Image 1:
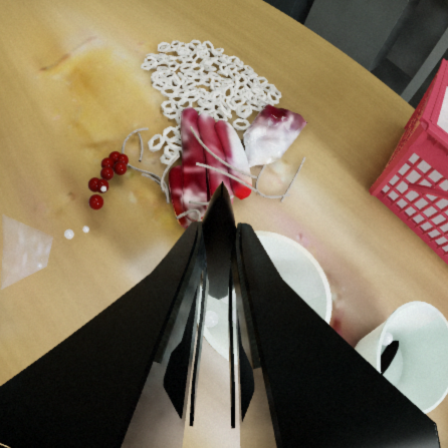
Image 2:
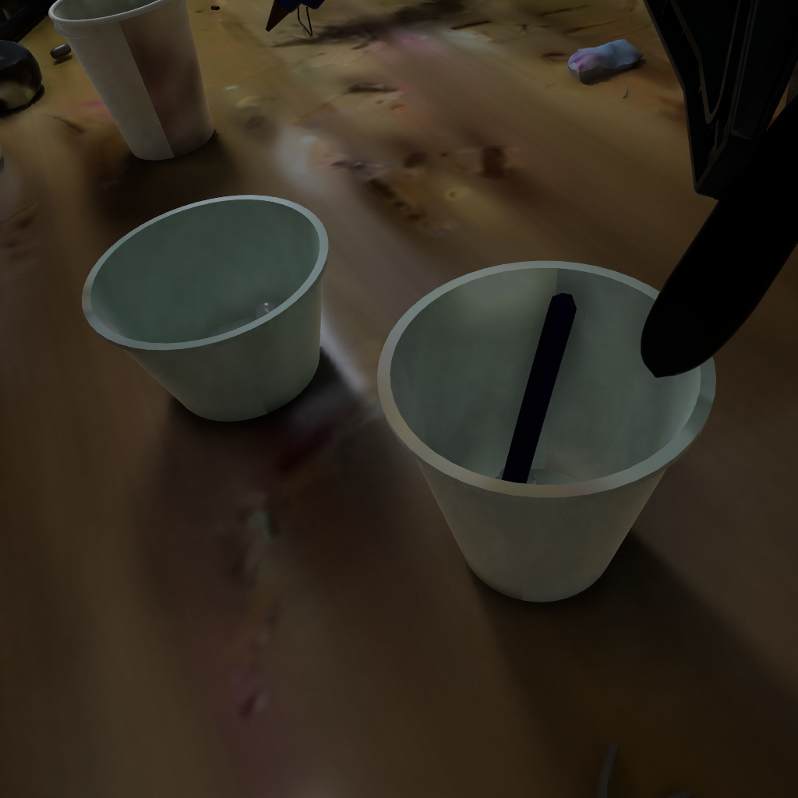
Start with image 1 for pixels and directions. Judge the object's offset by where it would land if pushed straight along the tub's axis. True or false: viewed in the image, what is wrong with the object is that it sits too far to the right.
False
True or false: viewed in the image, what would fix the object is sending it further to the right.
True
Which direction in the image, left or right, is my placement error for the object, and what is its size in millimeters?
Left, 25.3 mm
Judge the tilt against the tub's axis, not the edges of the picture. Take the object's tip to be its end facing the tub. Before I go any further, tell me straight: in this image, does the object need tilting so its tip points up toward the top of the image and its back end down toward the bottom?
Yes
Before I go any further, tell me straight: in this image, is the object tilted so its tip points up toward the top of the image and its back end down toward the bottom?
No
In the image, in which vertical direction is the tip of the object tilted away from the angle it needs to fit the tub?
Down
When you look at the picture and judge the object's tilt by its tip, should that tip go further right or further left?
The tip should go further left.
